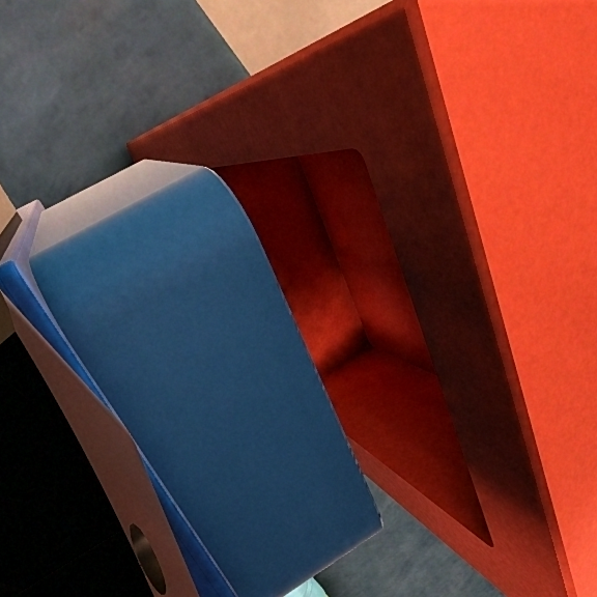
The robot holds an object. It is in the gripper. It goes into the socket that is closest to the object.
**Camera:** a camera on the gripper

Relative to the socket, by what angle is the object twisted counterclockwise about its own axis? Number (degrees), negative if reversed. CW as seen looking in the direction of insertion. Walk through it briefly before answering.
Across its leading end, its midline runs from (168, 160) to (305, 441)
Matched to the socket, that would run from (166, 160) to (308, 445)
So it's rolled about 3° clockwise
=> -3
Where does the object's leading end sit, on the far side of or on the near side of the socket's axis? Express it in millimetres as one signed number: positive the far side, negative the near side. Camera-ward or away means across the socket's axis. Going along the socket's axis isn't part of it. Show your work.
Leading end at (245, 319), socket at (313, 323)
Gap along the axis ≈ 11.9 mm
Pushed straight in, it lands at (300, 286)
Its miss has a component of 8.8 px to the near side
Scale that way ≈ 1.85 px/mm
Offset = 8.8 / 1.85 = 4.8 mm
=> -4.8
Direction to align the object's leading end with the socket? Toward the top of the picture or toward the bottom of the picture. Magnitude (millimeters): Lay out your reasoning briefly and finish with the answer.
Leading end at (245, 319), socket at (313, 323)
Gap along the axis ≈ 11.9 mm
Pushed straight in, it lands at (300, 286)
Its miss has a component of 38.3 px toward the top of the picture
Scale that way ≈ 5.42 px/mm
Offset = 38.3 / 5.42 = 7.1 mm
=> down, 7.1 mm
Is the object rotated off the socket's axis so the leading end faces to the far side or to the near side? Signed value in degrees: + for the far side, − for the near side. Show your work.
If it were straight, the object would be seen about 77° from end-on
It's seen about 81° from end-on
Its back end leans 81 - 77 = 4° to the far side, so its leading end points to the near side
=> -4
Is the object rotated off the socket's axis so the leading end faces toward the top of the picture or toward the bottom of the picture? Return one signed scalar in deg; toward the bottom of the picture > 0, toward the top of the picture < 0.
1
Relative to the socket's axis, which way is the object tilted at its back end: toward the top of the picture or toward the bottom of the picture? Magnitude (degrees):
up, 1°
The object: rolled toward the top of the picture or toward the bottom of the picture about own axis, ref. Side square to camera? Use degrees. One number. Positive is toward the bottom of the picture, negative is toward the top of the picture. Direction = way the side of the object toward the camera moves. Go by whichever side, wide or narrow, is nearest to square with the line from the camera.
26
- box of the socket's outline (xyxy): [191, 147, 496, 551]
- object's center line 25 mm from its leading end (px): (119, 392)
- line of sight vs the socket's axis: 71°
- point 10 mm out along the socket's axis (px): (270, 350)
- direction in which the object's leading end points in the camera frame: [0.86, -0.49, 0.14]
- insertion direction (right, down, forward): [0.84, -0.49, 0.22]
